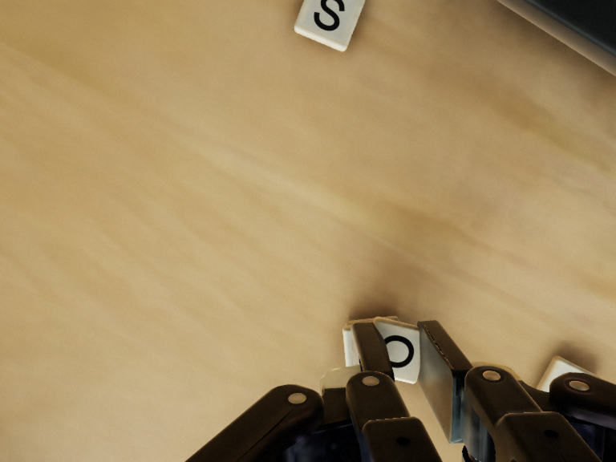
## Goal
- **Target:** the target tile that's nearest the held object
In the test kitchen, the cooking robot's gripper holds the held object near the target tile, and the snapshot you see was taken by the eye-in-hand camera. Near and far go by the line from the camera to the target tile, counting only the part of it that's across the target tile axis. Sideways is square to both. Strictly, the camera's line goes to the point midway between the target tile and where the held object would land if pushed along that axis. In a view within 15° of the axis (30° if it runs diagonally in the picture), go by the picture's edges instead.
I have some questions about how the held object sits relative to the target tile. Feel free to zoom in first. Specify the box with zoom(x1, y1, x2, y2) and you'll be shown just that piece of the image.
zoom(310, 300, 460, 450)
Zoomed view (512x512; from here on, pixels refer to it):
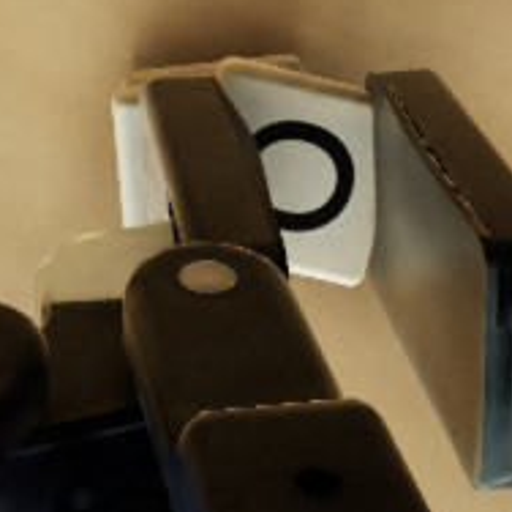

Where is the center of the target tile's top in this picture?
[215, 179]

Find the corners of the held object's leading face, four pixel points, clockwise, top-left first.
[219, 50], [401, 95], [353, 276], [171, 233]

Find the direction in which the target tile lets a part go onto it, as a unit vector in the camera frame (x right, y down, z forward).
[-0.04, -0.09, 1.00]

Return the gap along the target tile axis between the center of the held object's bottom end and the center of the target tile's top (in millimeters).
1.9

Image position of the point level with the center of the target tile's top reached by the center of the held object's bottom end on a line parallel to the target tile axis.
[282, 158]

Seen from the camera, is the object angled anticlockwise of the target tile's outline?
No

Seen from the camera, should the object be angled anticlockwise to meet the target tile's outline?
Yes

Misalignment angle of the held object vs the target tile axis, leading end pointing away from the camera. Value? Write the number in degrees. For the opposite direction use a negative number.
1

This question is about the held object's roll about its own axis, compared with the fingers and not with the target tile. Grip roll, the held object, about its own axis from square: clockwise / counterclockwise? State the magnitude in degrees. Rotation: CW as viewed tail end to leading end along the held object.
16° clockwise
